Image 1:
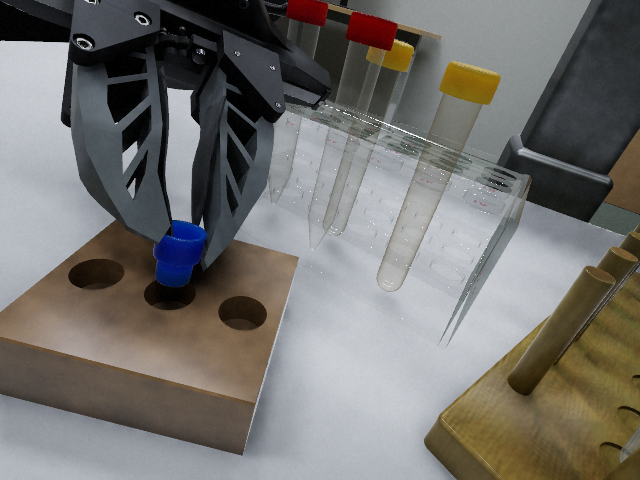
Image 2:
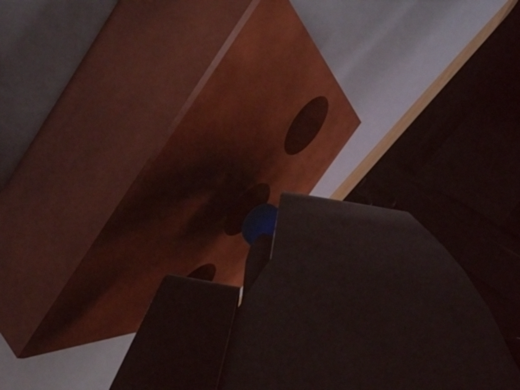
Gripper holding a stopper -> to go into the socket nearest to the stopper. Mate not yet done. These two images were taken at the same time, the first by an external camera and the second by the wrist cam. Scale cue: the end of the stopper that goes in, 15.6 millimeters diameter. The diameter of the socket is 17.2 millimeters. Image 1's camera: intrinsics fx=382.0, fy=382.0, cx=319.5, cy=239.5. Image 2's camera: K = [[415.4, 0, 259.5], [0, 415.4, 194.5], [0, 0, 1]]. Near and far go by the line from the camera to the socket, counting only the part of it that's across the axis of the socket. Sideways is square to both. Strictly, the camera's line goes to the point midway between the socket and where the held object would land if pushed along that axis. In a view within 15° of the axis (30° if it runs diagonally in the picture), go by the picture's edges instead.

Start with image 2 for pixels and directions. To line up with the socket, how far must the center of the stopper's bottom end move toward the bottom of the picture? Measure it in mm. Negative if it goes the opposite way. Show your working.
Leading end at (256,220), socket at (247,209)
Gap along the axis ≈ 4.6 mm
Pushed straight in, it lands at (244,210)
Its miss has a component of 2.6 px toward the bottom of the picture
Scale that way ≈ 3.8 px/mm
Offset = 2.6 / 3.8 = 0.7 mm
Final answer: -0.7
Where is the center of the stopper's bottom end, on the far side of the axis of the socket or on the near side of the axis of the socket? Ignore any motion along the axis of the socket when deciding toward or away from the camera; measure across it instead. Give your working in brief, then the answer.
Image 2: leading end at (256,220), socket at (247,209)
Image 1: leading end at (172,279), socket at (170,293)
Let g be the gap along the axis, d the offset away from image 2's camera, and s the offset downward in image 2
s ≈ 0.7 mm
In image 2 it looks 3.6 mm out along the axis: 0.91 g + 0.41 d = 3.6
In image 1 it looks 4.6 mm out along the axis: 0.74 g - 0.55 d + 0.37 s = 4.6
Solving: g = 4.7 mm, d = -1.6 mm
Final answer: Near side
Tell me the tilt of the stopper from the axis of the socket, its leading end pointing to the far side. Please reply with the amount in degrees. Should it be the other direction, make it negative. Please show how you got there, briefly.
Leading end at (256,220)
10 mm back along its center line: (283,242)
If it were straight, that would be at (285,244)
The difference has a component of 2.4 px to the near side
At about 1.21 px/mm, that's 2.4 / 1.21 = 2.0 mm
Its tail end leans asin(2.0 / 10) = 12° that way, so its leading end points to the far side
Final answer: 12
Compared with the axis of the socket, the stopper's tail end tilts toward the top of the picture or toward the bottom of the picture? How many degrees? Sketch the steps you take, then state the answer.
Leading end at (256,220)
10 mm back along its center line: (283,242)
If it were straight, that would be at (285,244)
The difference has a component of 0.5 px toward the top of the picture
At about 4.08 px/mm, that's 0.5 / 4.08 = 0.1 mm
Its tail end leans asin(0.1 / 10) = 1° that way, so its leading end points toward the bottom of the picture
Final answer: 1° up
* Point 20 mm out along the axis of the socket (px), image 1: (172,247)
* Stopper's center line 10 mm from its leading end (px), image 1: (177,255)
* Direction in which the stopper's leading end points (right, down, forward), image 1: [-0.30, 0.89, 0.34]
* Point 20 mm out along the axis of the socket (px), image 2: (305,257)
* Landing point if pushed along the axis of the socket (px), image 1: (171,289)
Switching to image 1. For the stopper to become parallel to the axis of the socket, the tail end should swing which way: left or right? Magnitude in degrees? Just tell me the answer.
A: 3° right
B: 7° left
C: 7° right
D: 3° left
B
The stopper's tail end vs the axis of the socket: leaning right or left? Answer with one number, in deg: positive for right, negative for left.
7
